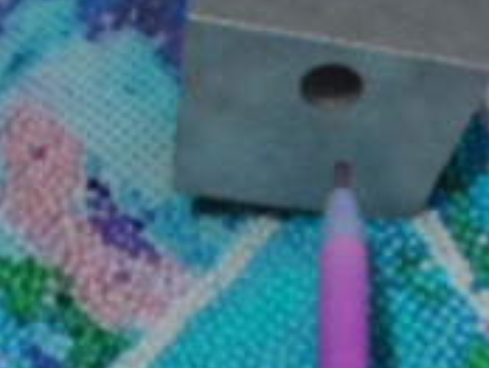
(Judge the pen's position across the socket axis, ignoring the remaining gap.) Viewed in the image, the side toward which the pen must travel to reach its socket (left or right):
Left
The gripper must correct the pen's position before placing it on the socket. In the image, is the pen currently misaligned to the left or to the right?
To the right
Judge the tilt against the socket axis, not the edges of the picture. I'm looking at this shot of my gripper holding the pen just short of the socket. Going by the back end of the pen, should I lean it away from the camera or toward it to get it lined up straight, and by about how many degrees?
Away from the camera, 6°
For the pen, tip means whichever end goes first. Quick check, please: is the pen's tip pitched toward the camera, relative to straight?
No
